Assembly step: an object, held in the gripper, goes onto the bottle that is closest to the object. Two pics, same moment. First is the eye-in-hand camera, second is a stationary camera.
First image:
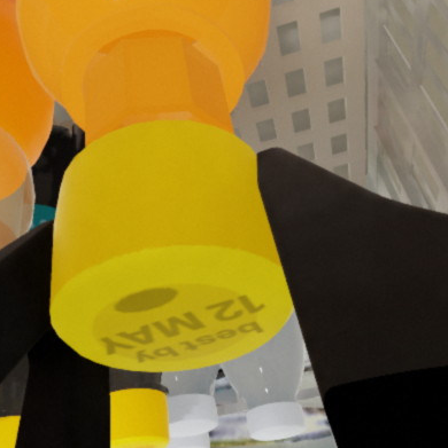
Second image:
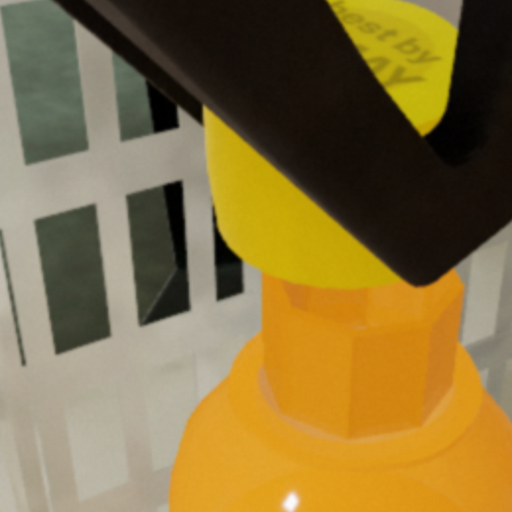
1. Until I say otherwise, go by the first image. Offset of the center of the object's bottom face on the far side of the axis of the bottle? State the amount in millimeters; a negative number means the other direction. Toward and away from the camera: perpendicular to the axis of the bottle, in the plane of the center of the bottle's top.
-2.6
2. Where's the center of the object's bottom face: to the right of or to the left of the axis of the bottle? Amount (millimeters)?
Left, 0.1 mm
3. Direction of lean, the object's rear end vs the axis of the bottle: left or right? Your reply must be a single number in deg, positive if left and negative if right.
1
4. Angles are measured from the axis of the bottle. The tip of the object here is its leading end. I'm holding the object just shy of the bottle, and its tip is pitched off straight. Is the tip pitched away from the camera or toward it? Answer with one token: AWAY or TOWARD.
AWAY
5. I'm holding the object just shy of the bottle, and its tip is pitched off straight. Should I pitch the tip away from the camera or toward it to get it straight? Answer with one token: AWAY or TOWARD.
TOWARD
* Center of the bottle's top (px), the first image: [160, 158]
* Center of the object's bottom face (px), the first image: [164, 196]
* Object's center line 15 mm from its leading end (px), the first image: [173, 294]
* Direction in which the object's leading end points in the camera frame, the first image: [-0.08, -0.73, 0.67]
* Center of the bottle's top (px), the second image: [363, 275]
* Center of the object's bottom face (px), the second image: [345, 210]
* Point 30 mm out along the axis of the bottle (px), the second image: [377, 24]
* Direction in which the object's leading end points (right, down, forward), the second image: [-0.06, 0.72, 0.69]
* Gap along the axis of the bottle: 9.1 mm
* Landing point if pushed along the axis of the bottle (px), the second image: [342, 279]
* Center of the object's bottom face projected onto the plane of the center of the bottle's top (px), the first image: [158, 147]
